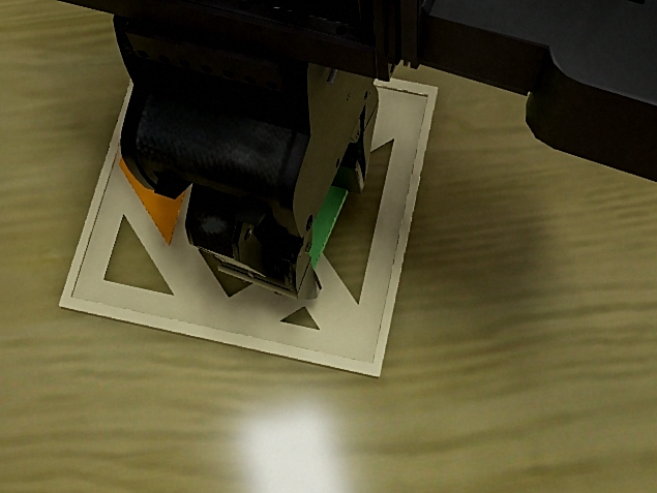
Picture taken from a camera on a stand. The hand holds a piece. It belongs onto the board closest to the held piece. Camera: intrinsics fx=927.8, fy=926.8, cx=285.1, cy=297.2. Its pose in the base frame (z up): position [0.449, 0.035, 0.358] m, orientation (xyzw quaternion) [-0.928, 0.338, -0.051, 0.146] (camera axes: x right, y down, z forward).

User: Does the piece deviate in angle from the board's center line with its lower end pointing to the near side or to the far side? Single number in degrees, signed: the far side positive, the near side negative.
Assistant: -5.8
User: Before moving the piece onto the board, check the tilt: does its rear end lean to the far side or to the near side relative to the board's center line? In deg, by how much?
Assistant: Far side, 5.8 degrees
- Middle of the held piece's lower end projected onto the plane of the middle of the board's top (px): [280, 228]
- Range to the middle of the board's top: 39.0 cm
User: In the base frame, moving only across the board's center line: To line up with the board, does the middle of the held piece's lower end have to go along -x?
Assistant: No
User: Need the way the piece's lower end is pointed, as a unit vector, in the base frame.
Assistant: [0.08, -0.18, -0.98]
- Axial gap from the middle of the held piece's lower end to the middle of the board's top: 7 mm
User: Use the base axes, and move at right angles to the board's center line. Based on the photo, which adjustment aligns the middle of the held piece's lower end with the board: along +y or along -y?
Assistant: +y
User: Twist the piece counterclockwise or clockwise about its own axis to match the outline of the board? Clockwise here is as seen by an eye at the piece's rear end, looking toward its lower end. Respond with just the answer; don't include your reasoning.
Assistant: Counterclockwise
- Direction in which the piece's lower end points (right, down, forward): [0.18, 0.38, 0.91]
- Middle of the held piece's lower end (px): [280, 222]
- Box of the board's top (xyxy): [71, 41, 427, 364]
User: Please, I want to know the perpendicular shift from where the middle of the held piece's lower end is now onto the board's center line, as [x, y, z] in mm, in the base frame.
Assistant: [2.1, 18.7, 0.0]
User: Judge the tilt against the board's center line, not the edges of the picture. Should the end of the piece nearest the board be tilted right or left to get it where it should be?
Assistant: left
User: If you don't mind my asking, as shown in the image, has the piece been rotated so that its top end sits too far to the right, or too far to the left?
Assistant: Its top end sits 9.7° too far to the left.
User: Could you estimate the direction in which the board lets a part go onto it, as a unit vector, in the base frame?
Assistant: [0.00, 0.00, -1.00]
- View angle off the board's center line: 24.2 degrees
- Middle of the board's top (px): [255, 193]
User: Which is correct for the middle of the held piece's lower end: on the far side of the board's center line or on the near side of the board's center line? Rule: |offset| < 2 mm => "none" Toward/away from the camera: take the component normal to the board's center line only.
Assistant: Near side
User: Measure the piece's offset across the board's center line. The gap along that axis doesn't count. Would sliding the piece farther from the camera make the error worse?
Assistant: No
